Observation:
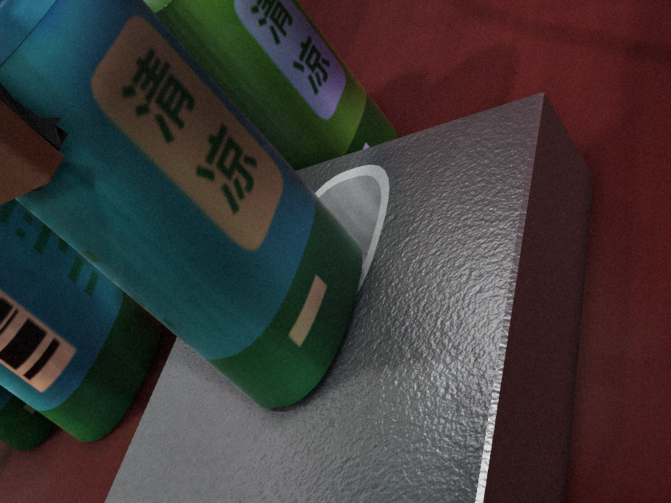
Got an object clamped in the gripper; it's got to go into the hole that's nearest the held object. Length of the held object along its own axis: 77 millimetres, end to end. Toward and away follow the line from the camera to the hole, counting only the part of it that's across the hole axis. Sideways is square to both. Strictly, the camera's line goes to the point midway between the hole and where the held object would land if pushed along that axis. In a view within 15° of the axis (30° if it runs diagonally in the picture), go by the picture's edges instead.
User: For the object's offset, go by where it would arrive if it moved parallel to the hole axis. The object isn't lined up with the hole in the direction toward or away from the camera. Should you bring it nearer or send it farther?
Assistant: Farther
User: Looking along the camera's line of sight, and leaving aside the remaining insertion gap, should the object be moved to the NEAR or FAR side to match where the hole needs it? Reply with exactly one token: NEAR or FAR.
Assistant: FAR
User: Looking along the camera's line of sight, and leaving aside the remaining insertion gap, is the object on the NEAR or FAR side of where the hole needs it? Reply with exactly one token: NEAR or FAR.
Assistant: NEAR
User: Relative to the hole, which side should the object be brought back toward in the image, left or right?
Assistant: Right
